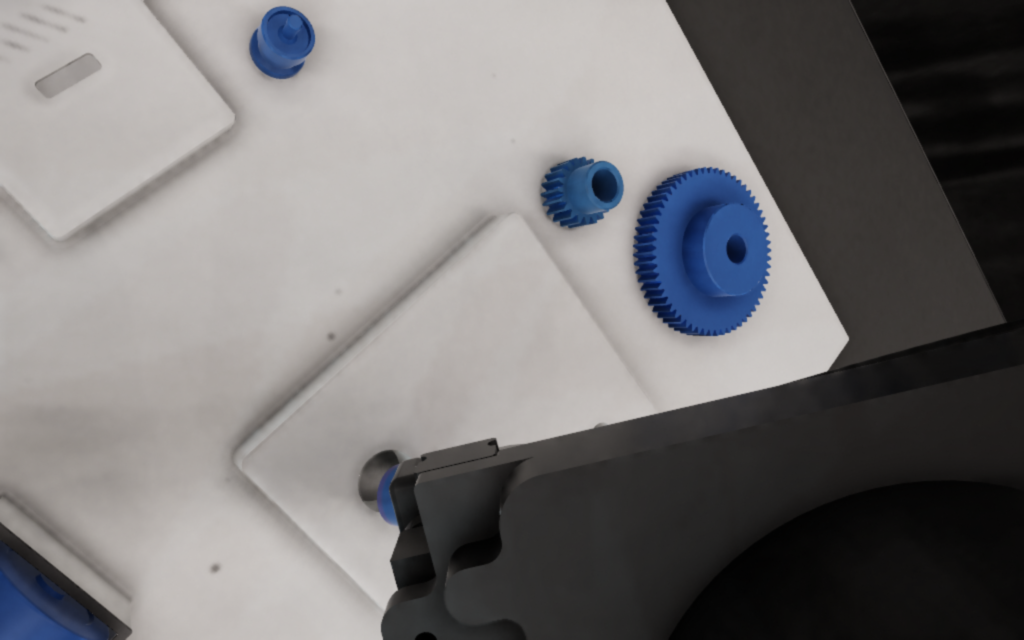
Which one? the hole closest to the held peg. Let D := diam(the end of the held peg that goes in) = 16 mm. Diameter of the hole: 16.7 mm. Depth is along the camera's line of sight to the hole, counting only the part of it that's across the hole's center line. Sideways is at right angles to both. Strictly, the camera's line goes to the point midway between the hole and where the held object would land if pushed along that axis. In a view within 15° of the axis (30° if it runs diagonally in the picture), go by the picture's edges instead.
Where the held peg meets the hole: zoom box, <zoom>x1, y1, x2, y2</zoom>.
<zoom>300, 410, 440, 550</zoom>
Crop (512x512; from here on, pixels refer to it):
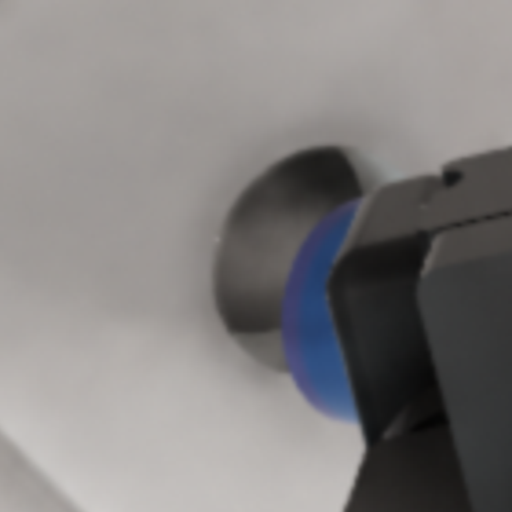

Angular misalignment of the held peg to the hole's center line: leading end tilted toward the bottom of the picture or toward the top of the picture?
Down

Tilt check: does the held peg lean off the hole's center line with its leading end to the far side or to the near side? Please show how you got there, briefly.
Leading end at [362, 309]
10 mm back along its center line: [458, 317]
If it were straight, that would be at [414, 340]
The difference has a component of 31.3 px to the far side
At about 12.85 px/mm, that's 31.3 / 12.85 = 2.4 mm
Its tail end leans asin(2.4 / 10) = 14° that way, so its leading end points to the near side
So: Near side

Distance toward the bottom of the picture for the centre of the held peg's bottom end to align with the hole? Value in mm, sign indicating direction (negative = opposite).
-1.7

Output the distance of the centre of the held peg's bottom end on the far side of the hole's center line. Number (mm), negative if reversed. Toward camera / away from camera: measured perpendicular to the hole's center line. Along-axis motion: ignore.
2.0

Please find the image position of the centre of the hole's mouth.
[324, 260]

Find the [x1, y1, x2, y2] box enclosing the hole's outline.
[215, 148, 429, 374]

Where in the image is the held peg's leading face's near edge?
[289, 258]

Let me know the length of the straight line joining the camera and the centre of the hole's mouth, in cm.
19.4 cm

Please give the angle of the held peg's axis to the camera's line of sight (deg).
42°

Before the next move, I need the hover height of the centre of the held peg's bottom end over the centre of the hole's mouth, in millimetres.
5.8 mm

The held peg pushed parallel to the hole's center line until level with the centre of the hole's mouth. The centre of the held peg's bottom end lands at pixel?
[334, 292]

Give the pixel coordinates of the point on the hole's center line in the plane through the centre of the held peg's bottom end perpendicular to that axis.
[352, 276]
